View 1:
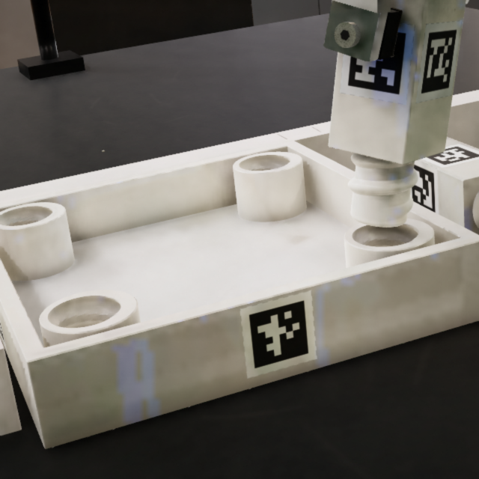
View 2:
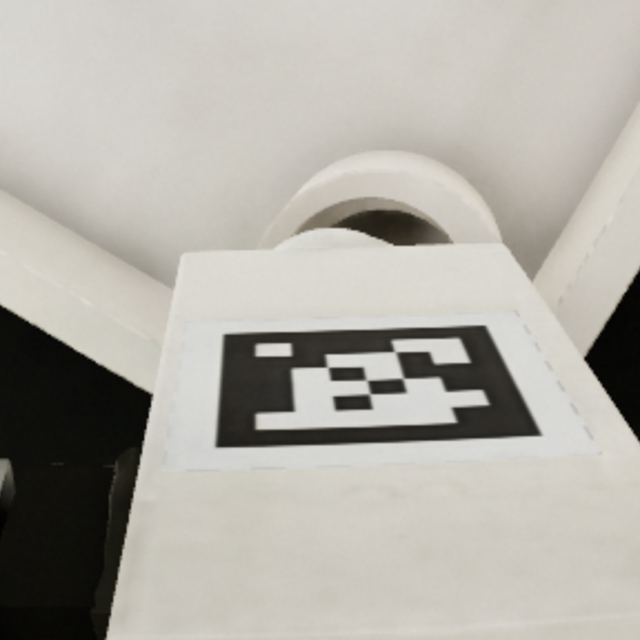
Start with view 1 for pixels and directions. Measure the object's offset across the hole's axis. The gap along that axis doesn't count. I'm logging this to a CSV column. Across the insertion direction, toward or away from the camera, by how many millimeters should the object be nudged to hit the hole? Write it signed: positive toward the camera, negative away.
-3.9
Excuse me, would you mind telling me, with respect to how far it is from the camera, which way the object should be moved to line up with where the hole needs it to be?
Farther from the camera
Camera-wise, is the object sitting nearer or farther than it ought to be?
nearer
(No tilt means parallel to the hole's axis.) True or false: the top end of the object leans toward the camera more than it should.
False
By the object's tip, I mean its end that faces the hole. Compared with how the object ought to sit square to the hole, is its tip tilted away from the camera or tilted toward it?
Toward it
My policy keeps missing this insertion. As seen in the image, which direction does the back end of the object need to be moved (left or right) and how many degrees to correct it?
Left, 10 degrees
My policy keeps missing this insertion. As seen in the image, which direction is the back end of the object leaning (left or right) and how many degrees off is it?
Right, 10 degrees
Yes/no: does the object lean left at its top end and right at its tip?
no
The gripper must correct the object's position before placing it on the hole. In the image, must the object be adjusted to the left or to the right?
To the right
